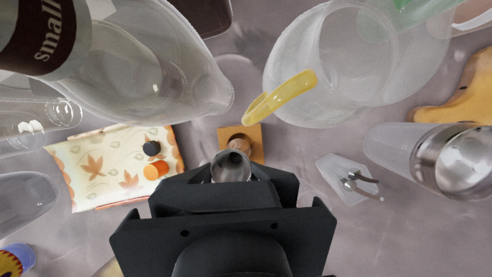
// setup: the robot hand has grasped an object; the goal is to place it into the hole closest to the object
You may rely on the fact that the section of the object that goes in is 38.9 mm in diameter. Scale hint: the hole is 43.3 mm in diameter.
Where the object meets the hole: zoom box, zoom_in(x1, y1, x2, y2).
zoom_in(190, 100, 290, 200)
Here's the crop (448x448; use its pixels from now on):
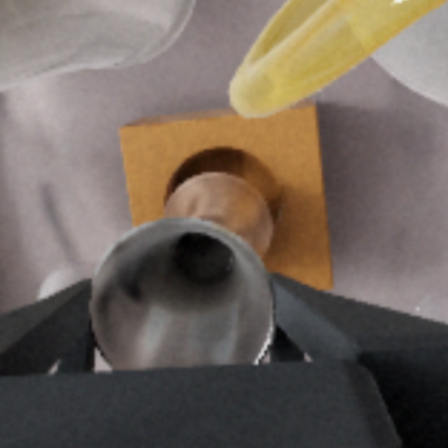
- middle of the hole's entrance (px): (223, 205)
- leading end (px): (217, 226)
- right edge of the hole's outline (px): (282, 206)
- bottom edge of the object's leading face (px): (217, 280)
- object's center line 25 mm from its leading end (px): (209, 243)
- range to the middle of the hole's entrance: 25.5 cm
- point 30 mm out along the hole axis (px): (215, 225)
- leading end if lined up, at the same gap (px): (220, 211)
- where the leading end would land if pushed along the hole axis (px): (219, 219)
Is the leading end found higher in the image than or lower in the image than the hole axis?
lower
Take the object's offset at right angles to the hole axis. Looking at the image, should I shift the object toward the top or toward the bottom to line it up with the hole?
Shift it toward the top of the image.
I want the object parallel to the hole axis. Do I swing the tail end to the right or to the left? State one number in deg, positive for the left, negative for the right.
0
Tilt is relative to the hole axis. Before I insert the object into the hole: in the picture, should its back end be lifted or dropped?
Dropped
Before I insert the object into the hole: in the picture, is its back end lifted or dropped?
Lifted
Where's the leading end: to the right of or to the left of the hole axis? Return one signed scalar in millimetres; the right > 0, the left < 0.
-1.3
